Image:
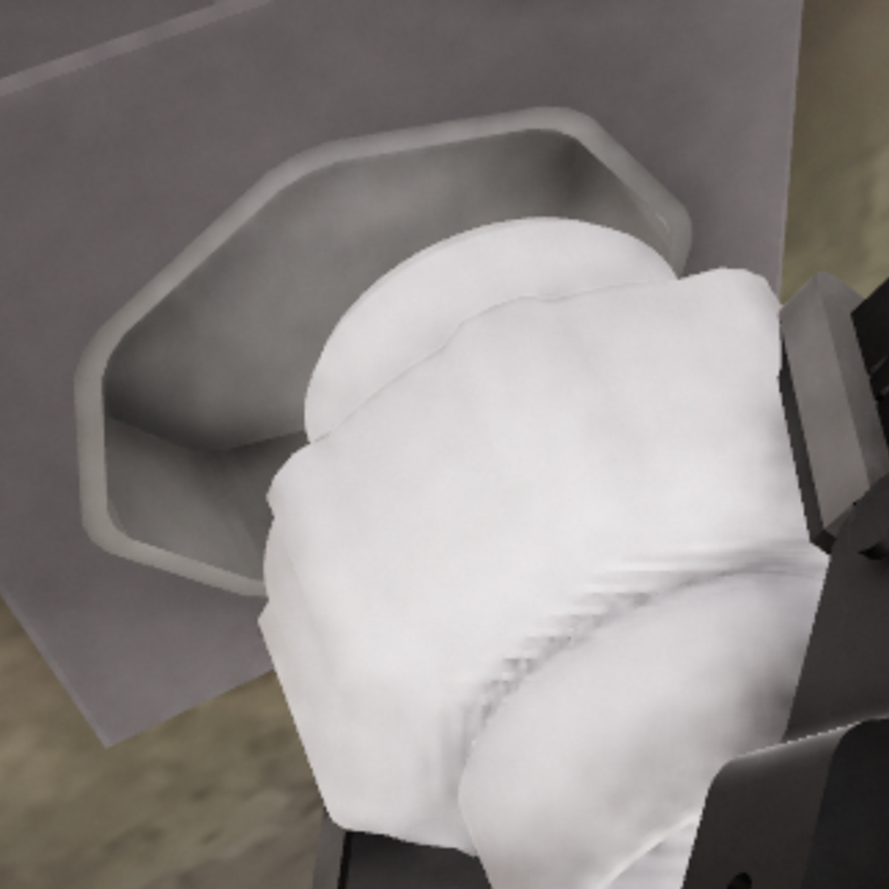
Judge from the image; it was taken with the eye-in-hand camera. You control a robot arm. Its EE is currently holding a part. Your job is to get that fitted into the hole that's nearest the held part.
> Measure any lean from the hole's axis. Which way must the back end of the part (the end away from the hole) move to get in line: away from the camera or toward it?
Away from the camera
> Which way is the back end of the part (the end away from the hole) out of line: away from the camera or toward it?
Toward it
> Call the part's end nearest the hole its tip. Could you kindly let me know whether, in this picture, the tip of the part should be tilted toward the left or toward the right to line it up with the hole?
The tip should be tilted toward the left.
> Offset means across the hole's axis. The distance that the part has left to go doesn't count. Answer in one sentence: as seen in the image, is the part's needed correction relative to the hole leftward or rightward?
Its needed correction is leftward.
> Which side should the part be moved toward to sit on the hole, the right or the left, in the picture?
left
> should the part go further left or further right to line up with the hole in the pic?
further left
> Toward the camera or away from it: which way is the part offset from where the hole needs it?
Toward
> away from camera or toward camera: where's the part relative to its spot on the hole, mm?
toward camera, 3.3 mm
